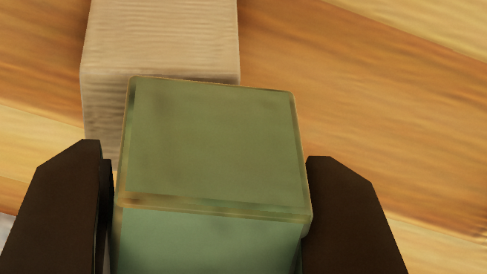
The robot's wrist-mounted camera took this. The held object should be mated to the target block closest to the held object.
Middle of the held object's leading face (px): (201, 142)
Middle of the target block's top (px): (159, 128)
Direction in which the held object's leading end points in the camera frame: [0.02, -0.61, 0.80]
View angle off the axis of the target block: 48°
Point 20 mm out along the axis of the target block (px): (154, 212)
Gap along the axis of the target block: 8.7 mm
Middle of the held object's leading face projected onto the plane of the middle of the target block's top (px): (201, 107)
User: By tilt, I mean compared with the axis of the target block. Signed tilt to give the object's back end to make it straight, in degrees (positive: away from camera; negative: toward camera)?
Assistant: +6°
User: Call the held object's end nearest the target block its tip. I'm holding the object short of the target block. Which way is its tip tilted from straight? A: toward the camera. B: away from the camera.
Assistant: B
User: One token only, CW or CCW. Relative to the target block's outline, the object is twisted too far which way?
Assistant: CW
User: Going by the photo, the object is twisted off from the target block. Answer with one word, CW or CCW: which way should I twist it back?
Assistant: CCW
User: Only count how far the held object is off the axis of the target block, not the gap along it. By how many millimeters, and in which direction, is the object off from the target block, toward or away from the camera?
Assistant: 6.5 mm toward the camera
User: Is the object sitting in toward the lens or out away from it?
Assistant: in
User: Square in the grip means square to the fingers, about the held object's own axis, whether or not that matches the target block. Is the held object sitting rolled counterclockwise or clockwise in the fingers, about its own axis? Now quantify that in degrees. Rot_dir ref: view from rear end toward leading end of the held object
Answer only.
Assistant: Clockwise, 5°
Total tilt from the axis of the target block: 6°
